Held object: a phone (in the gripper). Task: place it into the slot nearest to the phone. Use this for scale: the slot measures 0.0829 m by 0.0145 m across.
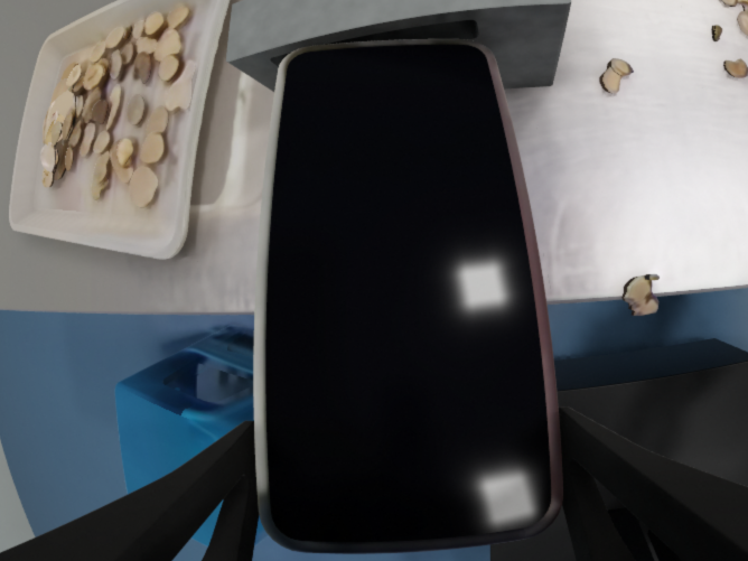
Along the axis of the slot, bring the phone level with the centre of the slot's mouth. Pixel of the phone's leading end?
[386, 41]
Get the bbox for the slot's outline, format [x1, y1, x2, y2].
[267, 19, 479, 71]
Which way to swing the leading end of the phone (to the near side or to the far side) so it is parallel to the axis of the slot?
near side
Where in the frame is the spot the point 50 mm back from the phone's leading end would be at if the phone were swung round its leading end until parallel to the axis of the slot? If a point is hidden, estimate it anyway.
[392, 173]
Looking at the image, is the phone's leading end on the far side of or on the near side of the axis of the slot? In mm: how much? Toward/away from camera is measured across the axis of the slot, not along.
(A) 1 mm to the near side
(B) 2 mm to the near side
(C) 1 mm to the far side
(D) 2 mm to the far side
B
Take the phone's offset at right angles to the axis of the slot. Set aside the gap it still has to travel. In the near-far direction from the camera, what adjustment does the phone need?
Move it farther from the camera.
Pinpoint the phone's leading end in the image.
[386, 48]
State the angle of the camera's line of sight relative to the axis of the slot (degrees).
60°
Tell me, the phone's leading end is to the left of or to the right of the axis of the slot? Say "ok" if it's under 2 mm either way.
right
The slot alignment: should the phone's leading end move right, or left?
left
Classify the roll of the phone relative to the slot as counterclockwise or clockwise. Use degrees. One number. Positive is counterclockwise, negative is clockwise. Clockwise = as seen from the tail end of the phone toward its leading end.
-15
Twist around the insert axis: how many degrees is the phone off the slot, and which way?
15°, clockwise
